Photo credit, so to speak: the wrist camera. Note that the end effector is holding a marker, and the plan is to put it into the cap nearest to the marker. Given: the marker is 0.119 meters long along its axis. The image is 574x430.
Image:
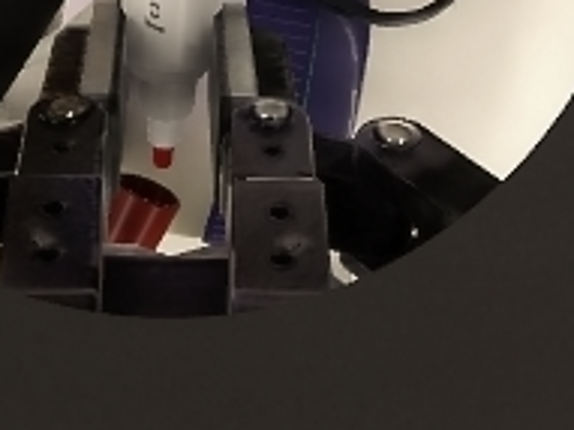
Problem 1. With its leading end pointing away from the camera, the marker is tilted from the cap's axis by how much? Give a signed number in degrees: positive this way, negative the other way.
+17.8

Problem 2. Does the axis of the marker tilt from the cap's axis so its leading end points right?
Yes

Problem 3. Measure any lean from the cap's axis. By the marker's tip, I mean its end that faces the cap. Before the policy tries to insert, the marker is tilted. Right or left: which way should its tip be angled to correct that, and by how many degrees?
Left, 18.4 degrees

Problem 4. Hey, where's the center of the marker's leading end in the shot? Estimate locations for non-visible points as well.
[162, 166]

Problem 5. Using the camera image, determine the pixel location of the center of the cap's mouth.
[149, 189]

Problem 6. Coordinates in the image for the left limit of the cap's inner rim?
[121, 177]

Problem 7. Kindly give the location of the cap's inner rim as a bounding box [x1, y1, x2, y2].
[121, 174, 176, 205]

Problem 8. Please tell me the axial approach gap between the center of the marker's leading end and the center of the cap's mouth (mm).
6.5 mm

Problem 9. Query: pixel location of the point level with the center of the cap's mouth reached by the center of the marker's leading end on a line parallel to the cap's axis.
[149, 193]

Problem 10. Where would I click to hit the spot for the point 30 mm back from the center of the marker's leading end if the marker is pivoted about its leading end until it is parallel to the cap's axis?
[223, 36]
